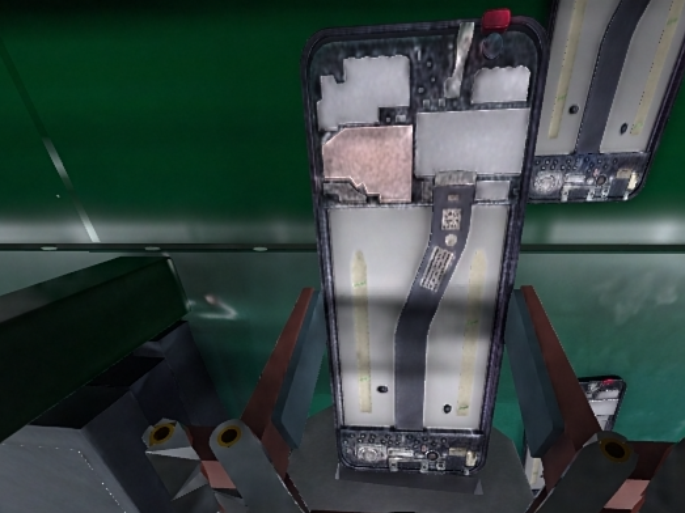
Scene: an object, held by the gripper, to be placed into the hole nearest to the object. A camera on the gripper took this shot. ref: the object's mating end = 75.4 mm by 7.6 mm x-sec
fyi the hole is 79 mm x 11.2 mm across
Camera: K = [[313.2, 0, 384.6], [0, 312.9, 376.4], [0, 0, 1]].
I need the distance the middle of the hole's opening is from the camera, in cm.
17.9 cm
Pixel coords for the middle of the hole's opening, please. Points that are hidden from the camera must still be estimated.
[408, 478]
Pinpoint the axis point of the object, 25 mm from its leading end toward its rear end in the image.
[411, 429]
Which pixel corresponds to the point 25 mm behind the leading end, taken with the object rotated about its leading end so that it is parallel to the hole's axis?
[416, 434]
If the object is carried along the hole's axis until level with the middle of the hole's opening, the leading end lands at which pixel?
[408, 478]
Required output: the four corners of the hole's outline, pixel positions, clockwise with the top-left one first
[338, 463], [479, 478], [483, 495], [334, 479]
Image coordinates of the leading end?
[410, 468]
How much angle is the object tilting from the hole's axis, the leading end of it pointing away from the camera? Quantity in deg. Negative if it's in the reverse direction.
-8
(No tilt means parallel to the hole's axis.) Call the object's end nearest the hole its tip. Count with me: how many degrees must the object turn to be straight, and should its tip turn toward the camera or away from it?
8 degrees, away from the camera.
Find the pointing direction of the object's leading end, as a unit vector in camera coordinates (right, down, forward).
[0.01, 0.90, 0.43]
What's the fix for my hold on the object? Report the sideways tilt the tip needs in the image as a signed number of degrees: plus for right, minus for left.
-7°
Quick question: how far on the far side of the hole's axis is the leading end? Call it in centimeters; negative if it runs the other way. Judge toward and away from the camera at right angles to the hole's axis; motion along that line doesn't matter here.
0.0
